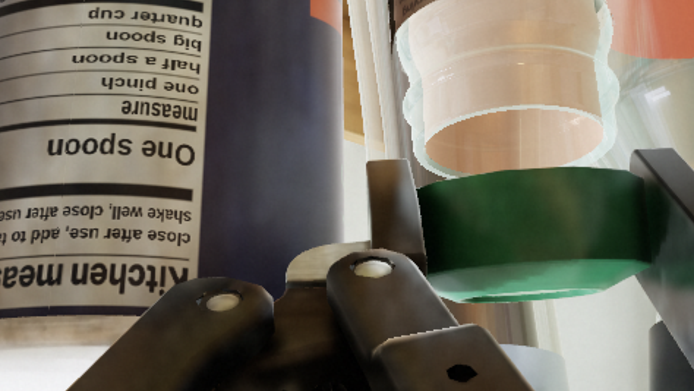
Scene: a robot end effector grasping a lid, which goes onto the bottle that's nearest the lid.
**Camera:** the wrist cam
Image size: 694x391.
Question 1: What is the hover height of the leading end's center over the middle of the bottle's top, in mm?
7.9 mm

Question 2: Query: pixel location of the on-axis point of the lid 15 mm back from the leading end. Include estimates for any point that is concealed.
[527, 281]

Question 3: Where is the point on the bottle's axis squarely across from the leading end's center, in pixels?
[517, 191]

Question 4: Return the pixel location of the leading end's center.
[518, 192]

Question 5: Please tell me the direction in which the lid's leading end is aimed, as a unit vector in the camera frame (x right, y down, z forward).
[-0.06, -0.97, 0.23]

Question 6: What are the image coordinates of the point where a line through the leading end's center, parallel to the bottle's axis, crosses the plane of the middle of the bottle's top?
[514, 149]

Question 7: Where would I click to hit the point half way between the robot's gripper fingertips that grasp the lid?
[515, 204]

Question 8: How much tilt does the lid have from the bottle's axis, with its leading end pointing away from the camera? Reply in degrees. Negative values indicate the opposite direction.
-10

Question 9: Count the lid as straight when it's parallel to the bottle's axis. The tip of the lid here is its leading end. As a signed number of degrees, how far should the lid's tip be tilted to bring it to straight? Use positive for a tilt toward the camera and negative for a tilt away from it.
-10°

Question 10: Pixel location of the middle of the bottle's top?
[513, 148]

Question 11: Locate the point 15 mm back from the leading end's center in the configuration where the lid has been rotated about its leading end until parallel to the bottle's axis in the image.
[526, 278]
